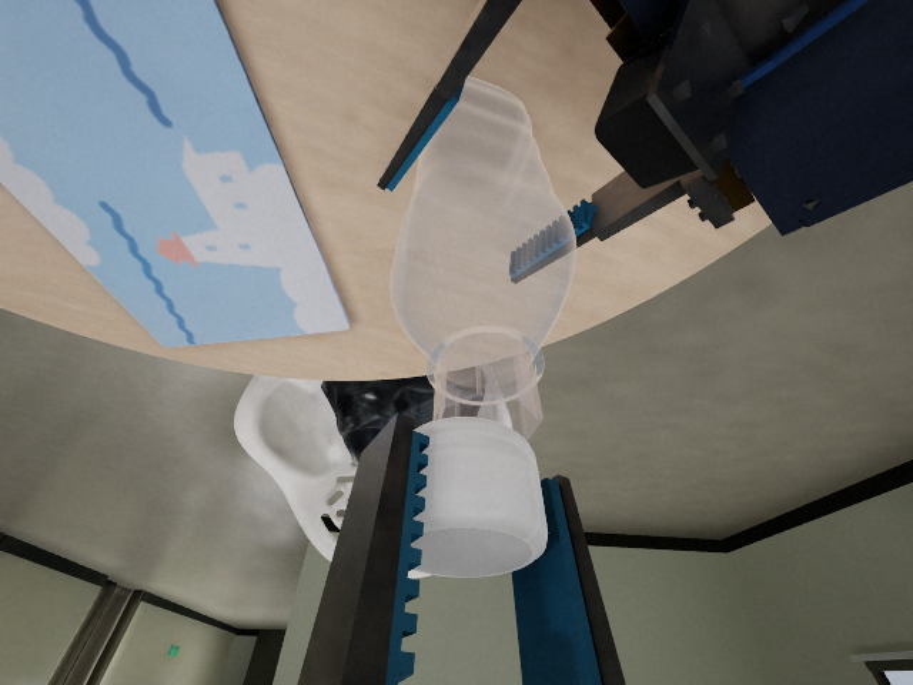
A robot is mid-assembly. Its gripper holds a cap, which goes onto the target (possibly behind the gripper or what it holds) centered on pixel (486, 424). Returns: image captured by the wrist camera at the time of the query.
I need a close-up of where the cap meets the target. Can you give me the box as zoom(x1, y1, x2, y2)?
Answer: zoom(340, 330, 640, 630)
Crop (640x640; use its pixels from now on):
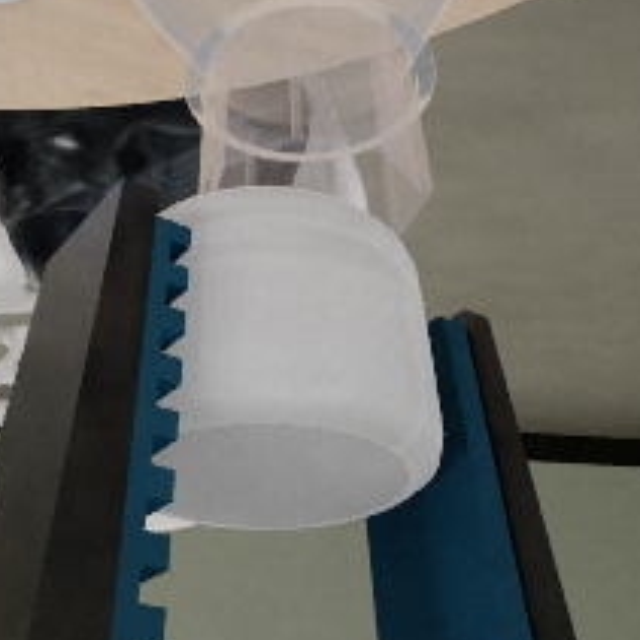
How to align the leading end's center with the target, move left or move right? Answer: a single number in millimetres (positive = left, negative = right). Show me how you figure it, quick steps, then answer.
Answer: Leading end at (263, 264), target at (313, 202)
Gap along the axis ≈ 7.4 mm
Pushed straight on, it lands at (263, 206)
Its miss has a component of 50.3 px left
Scale that way ≈ 8.53 px/mm
Offset = 50.3 / 8.53 = 5.9 mm
=> -5.9
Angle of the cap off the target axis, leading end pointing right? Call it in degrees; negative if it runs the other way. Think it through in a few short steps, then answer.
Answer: Leading end at (263, 264)
20 mm back along its center line: (264, 460)
If it were straight, that would be at (265, 465)
The difference has a component of 0.2 px right
At about 10.76 px/mm, that's 0.2 / 10.76 = 0.0 mm
Its tail end leans asin(0.0 / 20) = 0° that way
=> 0
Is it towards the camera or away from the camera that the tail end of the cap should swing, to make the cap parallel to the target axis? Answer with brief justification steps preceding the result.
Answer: If it were straight, the cap would be seen about 64° from end-on
It's seen about 59° from end-on
Its tail end leans 64 - 59 = 5° towards the camera, so its leading end points away from the camera
=> away
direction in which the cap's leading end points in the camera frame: [0.01, -0.67, 0.74]
